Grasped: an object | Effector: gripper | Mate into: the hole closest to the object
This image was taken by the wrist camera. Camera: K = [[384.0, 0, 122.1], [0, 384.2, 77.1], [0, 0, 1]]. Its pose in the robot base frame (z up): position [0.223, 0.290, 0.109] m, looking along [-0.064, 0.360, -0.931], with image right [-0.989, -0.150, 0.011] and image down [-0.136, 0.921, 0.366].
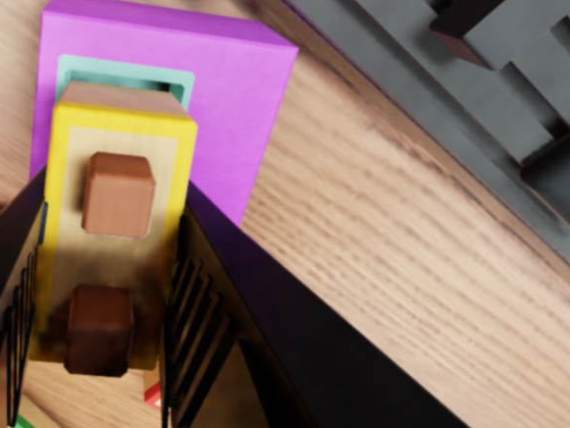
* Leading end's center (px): (108, 186)
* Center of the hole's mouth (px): (110, 172)
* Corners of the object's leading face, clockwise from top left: (68, 79), (174, 92), (144, 283), (46, 273)
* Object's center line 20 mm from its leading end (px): (108, 221)
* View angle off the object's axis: 26°
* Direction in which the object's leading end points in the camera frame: [-0.04, -0.17, 0.98]
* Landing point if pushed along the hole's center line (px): (108, 170)
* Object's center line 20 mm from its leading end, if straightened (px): (106, 234)

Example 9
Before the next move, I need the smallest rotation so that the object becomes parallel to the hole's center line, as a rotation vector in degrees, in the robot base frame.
[-12, 0, 0]

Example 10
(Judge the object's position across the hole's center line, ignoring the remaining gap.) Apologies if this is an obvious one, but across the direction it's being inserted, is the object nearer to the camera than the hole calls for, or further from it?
nearer

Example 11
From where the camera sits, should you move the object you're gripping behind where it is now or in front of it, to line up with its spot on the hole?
Behind

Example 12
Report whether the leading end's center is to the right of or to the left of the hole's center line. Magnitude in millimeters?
1 mm left

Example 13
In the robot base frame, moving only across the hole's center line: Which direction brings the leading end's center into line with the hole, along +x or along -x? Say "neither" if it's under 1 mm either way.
neither

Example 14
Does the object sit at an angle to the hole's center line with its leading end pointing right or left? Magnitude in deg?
1° left

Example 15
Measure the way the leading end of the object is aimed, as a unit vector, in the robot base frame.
[0.00, 0.20, -0.98]

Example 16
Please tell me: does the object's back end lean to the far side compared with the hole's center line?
No

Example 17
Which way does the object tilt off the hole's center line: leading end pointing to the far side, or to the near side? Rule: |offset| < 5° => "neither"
Far side

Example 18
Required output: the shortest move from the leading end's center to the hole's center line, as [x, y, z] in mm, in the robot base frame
[-0.6, 0.6, 0.0]
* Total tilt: 12°
